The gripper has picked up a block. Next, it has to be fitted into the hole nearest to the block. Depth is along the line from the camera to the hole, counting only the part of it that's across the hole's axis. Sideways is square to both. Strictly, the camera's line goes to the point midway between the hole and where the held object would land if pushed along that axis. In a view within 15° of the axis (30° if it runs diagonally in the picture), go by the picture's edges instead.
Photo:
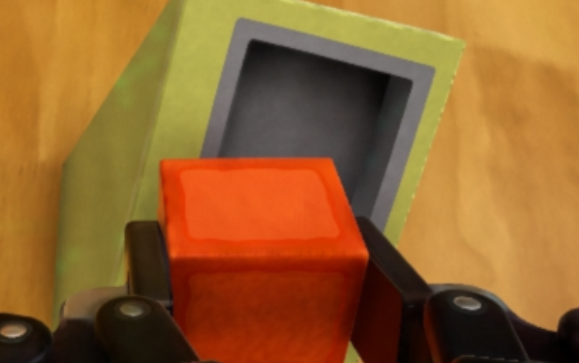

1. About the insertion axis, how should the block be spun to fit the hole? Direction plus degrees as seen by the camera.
CW 13°
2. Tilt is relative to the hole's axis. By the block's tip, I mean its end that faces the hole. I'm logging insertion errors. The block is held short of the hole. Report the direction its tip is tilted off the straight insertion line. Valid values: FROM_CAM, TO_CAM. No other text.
TO_CAM
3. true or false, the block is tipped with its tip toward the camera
true
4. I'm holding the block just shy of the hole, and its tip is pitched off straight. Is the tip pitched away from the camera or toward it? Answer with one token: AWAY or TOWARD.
TOWARD
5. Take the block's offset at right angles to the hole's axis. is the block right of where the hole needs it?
no
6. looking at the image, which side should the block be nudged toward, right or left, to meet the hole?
right
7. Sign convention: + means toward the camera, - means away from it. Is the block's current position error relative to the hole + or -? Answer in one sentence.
The error is -.
